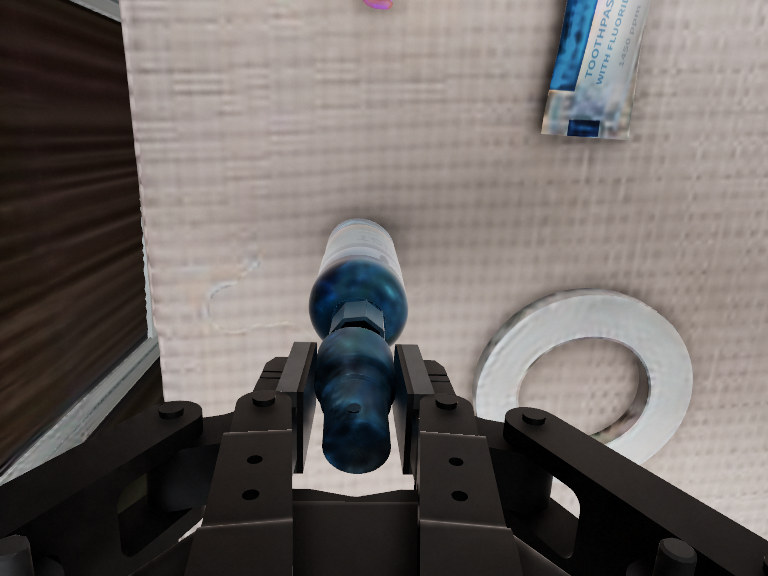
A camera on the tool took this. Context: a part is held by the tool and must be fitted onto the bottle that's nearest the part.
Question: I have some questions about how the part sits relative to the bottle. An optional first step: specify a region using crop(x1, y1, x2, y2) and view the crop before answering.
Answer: crop(270, 250, 500, 480)
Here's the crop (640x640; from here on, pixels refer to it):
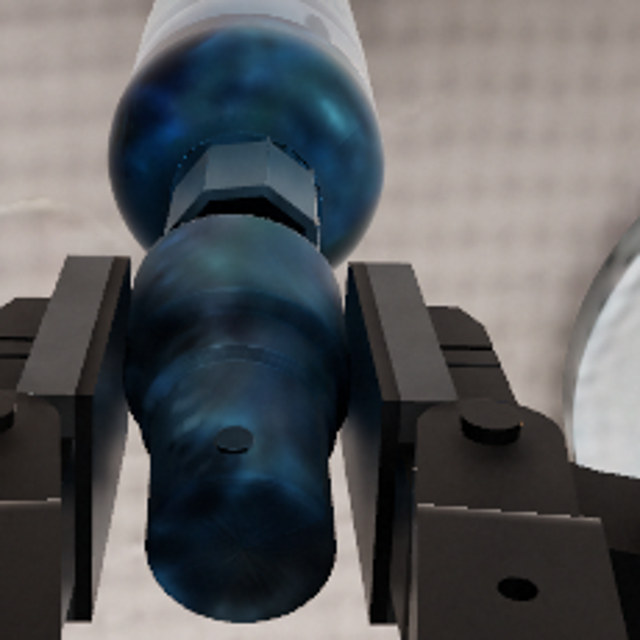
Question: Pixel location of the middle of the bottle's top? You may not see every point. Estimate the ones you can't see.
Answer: (243, 260)
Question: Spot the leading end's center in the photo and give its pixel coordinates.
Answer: (237, 302)
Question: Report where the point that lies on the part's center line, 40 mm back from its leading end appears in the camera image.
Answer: (229, 538)
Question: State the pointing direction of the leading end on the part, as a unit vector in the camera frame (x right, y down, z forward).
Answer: [-0.03, -0.41, 0.91]
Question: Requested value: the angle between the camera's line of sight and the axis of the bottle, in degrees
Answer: 23°
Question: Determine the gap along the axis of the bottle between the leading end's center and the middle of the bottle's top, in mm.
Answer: 1.6 mm
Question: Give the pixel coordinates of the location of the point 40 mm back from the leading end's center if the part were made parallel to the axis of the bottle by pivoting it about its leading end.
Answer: (226, 489)
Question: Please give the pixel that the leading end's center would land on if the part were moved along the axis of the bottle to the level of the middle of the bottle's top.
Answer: (237, 296)
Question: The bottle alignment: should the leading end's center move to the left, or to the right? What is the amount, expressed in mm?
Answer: right, 0.4 mm
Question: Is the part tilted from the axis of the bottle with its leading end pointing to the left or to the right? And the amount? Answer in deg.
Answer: left, 1°
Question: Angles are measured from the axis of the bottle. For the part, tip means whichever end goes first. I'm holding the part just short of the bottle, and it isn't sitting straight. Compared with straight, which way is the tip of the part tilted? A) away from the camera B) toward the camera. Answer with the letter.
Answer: B
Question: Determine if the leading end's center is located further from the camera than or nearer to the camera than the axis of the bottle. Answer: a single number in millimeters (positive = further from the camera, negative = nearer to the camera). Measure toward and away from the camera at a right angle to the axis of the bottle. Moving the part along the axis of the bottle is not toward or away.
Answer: 4.6
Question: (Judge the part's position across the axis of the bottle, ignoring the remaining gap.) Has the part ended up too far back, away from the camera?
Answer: Yes
